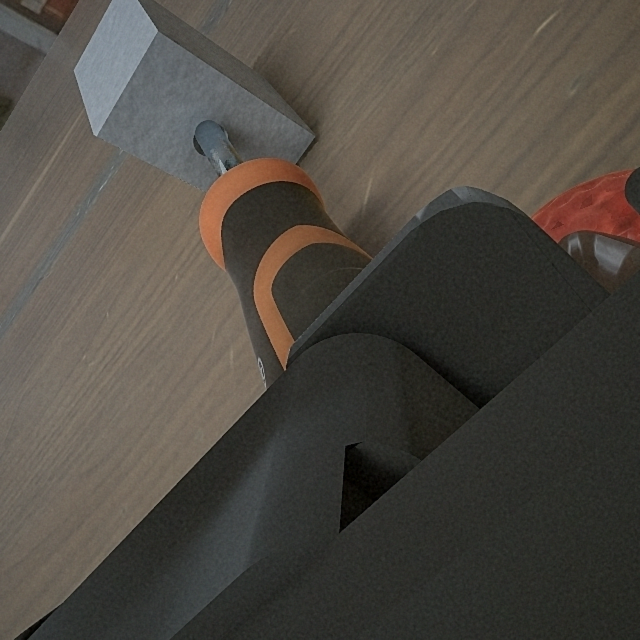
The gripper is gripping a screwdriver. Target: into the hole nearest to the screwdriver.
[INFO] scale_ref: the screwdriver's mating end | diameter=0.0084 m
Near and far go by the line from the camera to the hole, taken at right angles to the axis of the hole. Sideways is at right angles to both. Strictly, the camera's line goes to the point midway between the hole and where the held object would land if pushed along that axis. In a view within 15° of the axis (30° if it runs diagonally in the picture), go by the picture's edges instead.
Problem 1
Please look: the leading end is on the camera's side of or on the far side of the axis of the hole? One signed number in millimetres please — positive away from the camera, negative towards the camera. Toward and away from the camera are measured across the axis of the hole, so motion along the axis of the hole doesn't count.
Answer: -3.5
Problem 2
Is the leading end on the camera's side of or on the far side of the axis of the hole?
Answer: camera's side
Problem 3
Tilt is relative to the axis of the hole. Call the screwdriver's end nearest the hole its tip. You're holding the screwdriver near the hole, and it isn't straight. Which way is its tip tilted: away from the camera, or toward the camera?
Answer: toward
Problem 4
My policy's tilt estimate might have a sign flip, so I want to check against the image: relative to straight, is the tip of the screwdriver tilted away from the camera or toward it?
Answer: The tip is tilted toward the camera.
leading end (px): [207, 132]
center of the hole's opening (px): [210, 140]
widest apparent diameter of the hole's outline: 36 px
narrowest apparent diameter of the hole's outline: 33 px
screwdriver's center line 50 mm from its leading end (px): [259, 214]
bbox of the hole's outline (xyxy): [193, 123, 228, 156]
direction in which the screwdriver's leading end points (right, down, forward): [-0.39, -0.63, 0.68]
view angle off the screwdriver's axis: 29°
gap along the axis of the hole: 1.4 mm
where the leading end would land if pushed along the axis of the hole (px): [206, 130]
